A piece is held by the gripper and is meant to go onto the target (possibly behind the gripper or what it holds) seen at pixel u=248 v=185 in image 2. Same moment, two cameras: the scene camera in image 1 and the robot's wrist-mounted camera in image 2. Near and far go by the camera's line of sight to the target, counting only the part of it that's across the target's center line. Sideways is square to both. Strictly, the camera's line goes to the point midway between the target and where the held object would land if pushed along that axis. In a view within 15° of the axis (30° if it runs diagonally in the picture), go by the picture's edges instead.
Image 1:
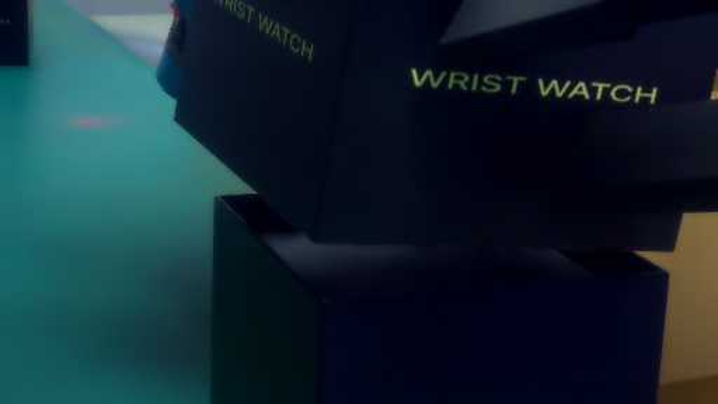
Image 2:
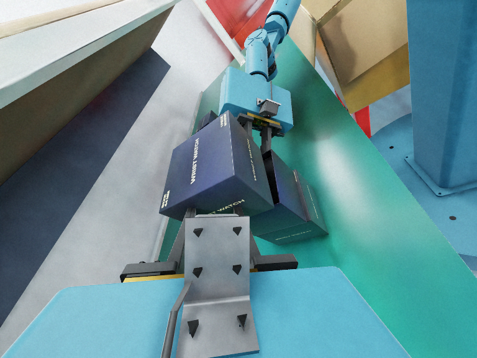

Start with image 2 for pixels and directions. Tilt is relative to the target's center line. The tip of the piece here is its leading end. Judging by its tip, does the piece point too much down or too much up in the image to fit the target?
down
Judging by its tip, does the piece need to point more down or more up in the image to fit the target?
up
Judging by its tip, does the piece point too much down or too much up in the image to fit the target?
down
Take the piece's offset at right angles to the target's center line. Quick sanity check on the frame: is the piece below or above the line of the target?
Below
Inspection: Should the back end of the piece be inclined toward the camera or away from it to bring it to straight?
The back end should be inclined 7° away from the camera.
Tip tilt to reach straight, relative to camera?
7° toward the camera.
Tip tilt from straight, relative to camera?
7° away from the camera.
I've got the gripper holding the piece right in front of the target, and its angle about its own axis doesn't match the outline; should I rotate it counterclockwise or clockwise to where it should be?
Rotate it 4° clockwise.
